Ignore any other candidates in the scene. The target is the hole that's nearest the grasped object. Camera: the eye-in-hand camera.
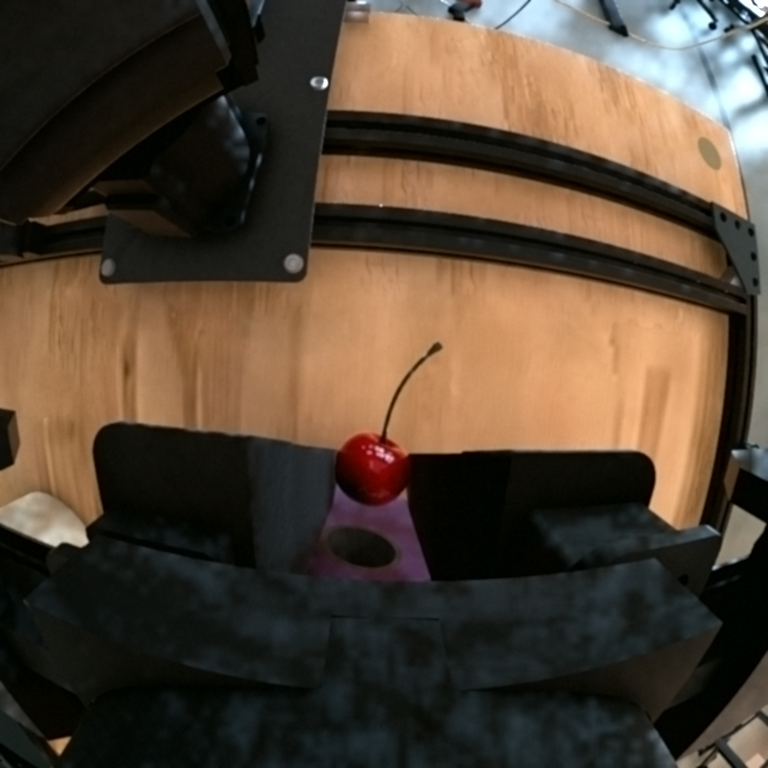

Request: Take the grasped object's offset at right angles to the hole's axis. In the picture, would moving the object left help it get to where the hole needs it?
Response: No
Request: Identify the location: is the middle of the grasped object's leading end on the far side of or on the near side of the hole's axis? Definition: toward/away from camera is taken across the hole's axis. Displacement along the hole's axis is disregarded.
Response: Near side
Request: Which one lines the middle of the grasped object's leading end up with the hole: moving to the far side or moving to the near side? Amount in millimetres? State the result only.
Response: Far side, 3.1 mm
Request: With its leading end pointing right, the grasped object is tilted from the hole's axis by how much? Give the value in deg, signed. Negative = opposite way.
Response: -11
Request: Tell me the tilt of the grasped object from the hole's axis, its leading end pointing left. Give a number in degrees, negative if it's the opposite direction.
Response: 11
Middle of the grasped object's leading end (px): [358, 497]
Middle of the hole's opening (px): [361, 546]
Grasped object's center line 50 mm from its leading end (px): [426, 350]
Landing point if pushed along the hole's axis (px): [347, 547]
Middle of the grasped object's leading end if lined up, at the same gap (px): [372, 497]
